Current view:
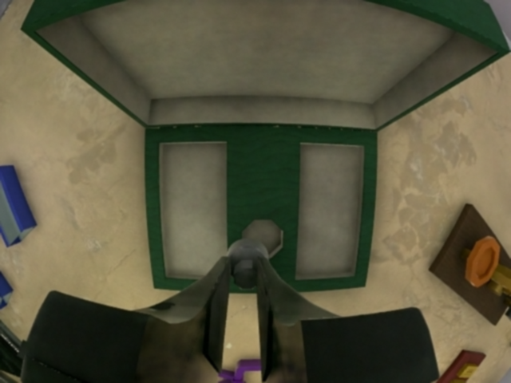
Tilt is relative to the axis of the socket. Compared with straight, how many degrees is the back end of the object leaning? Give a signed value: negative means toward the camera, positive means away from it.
+7°
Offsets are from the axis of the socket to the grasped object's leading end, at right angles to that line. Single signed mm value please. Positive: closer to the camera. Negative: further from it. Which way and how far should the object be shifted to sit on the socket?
3.5
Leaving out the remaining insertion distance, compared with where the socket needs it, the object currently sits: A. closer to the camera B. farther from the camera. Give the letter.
B
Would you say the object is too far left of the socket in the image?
Yes
